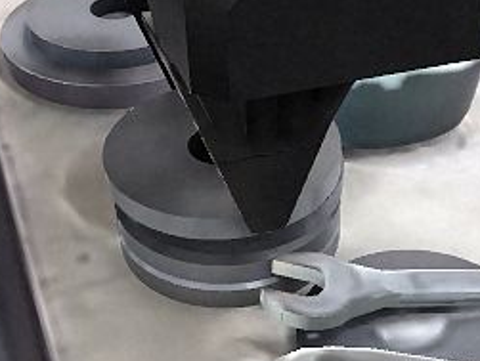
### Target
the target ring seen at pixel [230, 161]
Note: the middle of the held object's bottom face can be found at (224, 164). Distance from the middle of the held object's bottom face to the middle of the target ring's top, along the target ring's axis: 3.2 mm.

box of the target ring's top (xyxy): [115, 100, 344, 234]
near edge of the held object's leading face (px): (230, 239)
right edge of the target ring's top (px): (343, 154)
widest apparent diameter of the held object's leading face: 234 px
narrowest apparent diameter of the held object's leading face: 136 px
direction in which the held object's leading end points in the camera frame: [0.01, 0.65, 0.76]
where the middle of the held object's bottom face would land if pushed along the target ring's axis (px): (225, 172)
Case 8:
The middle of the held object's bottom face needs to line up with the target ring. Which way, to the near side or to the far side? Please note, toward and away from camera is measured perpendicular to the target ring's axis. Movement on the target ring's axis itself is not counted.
far side
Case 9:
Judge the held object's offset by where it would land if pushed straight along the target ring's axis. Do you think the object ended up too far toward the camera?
Yes
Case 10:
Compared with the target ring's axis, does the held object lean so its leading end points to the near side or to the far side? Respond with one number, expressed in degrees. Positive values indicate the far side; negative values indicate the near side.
0
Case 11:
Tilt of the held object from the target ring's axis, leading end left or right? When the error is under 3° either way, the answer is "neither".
neither
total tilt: 1°
